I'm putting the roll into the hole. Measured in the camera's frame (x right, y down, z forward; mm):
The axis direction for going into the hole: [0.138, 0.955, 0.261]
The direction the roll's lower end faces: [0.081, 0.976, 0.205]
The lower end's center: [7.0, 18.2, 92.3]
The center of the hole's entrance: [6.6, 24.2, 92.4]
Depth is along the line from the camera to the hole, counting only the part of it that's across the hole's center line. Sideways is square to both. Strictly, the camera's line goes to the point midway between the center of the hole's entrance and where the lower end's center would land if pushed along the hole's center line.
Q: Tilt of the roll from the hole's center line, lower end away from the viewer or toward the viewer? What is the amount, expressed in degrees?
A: toward, 3°

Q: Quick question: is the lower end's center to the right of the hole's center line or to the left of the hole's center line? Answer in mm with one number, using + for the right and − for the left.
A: 1.2

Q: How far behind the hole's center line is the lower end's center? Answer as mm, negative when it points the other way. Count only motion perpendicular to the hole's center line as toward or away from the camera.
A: 1.5

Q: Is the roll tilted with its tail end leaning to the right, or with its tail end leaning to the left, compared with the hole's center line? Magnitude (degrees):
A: right, 3°
